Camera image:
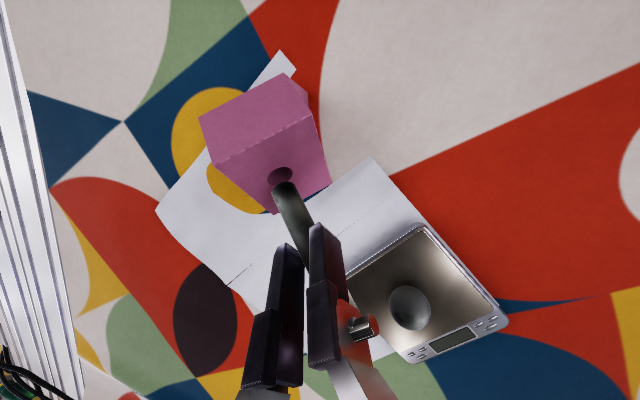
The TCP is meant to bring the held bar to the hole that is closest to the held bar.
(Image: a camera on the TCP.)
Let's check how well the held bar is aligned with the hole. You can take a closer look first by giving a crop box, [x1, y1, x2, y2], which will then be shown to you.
[210, 140, 330, 260]
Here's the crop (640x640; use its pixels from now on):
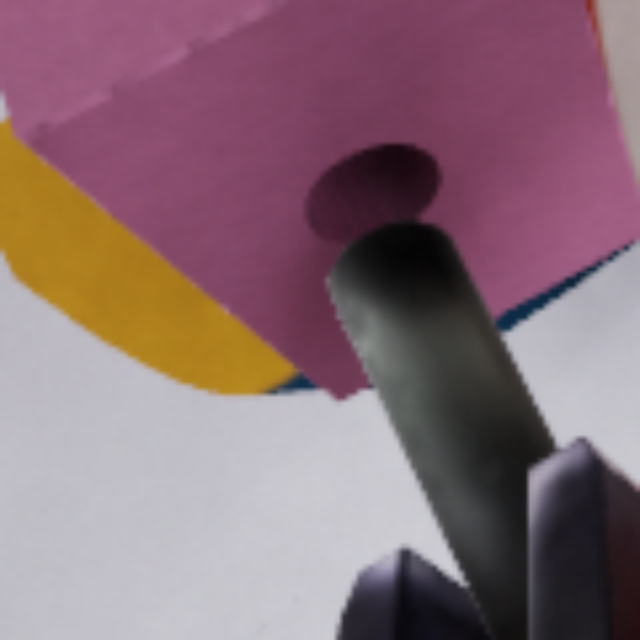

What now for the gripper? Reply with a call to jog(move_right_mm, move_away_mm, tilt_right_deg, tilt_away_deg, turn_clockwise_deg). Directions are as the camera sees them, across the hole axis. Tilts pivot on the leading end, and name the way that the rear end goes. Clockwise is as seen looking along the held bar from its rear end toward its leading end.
jog(1.8, -2.9, 0, -12, 0)
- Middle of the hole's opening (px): (374,195)
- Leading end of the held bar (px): (376,236)
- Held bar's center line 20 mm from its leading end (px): (449,385)
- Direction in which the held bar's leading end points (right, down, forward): [-0.46, -0.86, 0.24]
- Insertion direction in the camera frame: [-0.45, -0.78, 0.43]
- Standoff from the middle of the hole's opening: 3 mm
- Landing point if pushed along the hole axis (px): (366,215)
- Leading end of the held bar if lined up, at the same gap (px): (384,216)
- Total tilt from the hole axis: 12°
